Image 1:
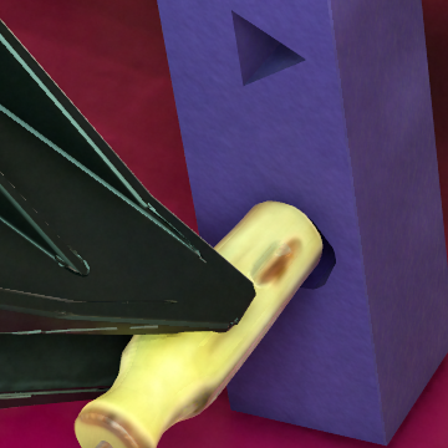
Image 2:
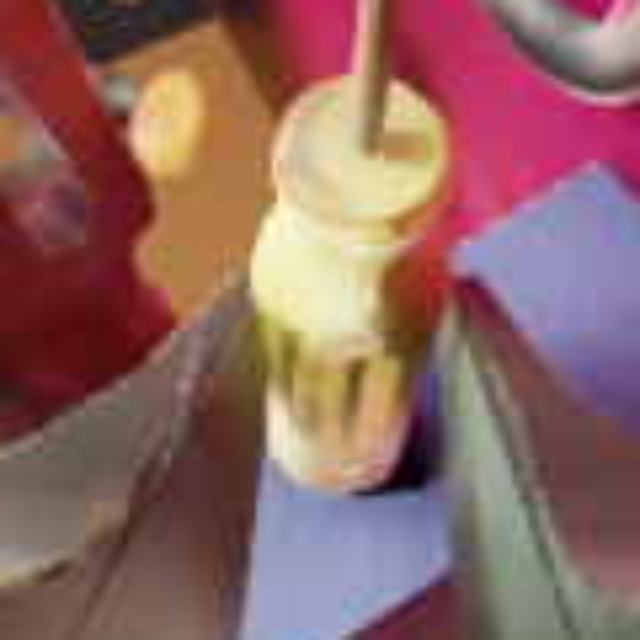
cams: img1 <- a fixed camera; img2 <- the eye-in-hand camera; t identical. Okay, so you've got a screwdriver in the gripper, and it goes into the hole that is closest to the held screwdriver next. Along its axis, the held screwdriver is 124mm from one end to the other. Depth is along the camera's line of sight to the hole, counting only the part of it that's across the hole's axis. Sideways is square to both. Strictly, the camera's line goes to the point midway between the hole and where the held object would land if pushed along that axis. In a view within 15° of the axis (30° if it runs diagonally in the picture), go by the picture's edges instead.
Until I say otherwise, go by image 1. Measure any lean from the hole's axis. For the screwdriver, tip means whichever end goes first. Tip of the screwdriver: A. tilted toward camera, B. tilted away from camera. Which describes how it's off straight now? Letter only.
A

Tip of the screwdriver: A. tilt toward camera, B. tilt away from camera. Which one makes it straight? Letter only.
B

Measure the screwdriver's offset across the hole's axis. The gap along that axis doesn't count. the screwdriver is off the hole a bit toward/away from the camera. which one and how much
toward, 5.4 mm

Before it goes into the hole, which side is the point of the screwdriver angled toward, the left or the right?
It's angled toward the right.

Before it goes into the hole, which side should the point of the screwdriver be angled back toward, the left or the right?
It should be angled back toward the left.
